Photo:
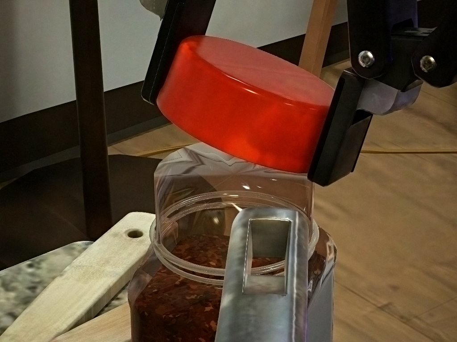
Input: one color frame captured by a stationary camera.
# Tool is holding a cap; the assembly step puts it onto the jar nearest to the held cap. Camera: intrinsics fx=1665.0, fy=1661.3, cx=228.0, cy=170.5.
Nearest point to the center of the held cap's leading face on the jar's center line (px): (234, 140)
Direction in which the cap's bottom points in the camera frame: [-0.36, 0.89, 0.28]
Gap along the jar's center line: 11.9 mm
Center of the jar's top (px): (234, 173)
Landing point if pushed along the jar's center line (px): (239, 167)
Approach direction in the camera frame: [0.01, 0.88, 0.47]
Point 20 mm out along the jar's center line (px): (234, 116)
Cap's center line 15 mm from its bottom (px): (257, 90)
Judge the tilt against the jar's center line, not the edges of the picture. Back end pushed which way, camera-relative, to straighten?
Toward the camera.
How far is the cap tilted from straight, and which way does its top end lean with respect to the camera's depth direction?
10 degrees, top end away from the camera
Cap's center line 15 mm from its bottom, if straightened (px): (239, 90)
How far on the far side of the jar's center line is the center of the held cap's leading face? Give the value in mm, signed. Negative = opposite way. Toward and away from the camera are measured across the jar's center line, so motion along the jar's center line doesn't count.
4.3
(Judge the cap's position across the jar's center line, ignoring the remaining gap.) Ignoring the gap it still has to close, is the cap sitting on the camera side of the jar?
No
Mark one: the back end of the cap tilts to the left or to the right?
right
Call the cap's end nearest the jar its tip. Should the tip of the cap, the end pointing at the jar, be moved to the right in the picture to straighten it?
Yes
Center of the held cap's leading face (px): (239, 133)
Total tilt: 23°
